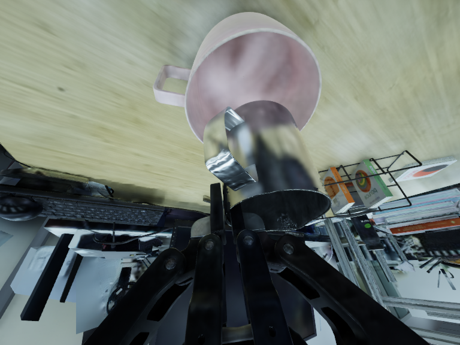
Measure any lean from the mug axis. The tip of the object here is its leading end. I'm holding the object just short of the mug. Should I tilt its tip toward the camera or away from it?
Toward the camera.

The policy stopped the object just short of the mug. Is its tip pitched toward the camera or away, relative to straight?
Its tip is pitched away from the camera.

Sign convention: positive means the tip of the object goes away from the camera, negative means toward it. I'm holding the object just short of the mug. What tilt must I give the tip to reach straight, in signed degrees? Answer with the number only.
-5

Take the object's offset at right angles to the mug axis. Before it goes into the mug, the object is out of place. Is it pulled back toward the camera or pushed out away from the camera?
Pushed out

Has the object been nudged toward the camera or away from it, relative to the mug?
Away from it
